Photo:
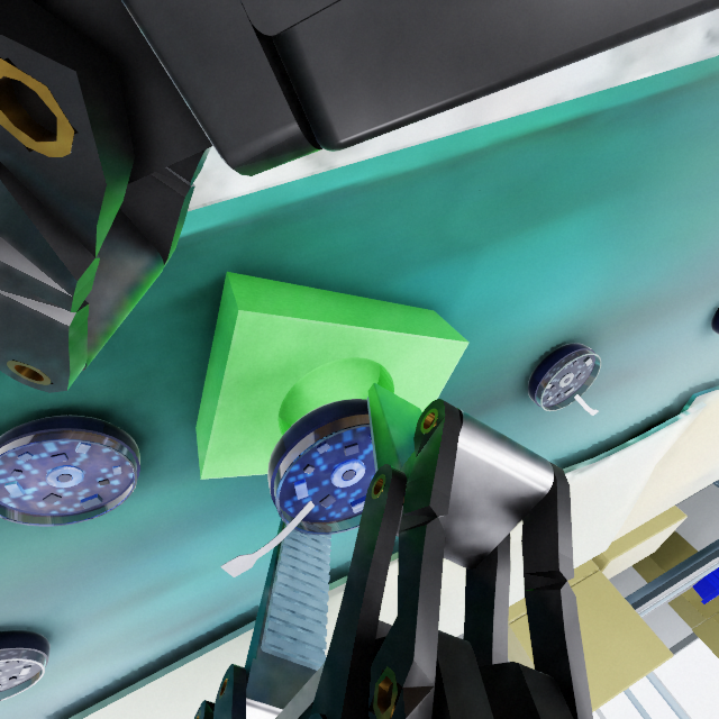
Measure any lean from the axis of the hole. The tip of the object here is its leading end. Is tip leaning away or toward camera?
away
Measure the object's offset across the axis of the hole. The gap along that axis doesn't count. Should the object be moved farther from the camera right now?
Yes
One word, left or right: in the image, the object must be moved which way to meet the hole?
right
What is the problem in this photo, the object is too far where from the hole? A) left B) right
A
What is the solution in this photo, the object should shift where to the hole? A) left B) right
B
